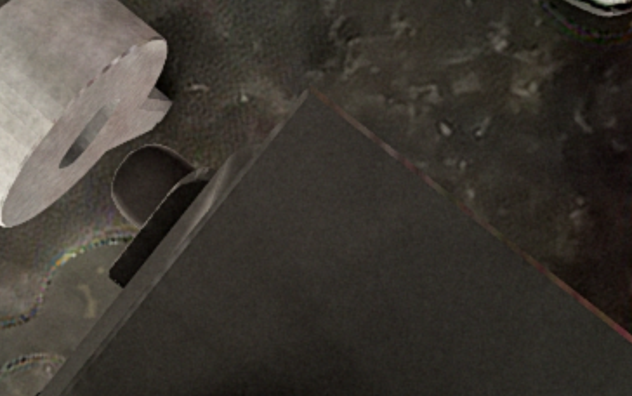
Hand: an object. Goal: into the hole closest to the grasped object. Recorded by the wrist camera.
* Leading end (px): x=124, y=161
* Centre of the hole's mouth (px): x=89, y=133
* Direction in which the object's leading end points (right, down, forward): [-0.76, -0.63, 0.14]
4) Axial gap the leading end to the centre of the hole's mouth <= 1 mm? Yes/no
No
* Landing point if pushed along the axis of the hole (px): x=86, y=129
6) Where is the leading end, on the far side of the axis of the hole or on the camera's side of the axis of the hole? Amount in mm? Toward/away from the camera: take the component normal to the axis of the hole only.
4.5 mm to the camera's side
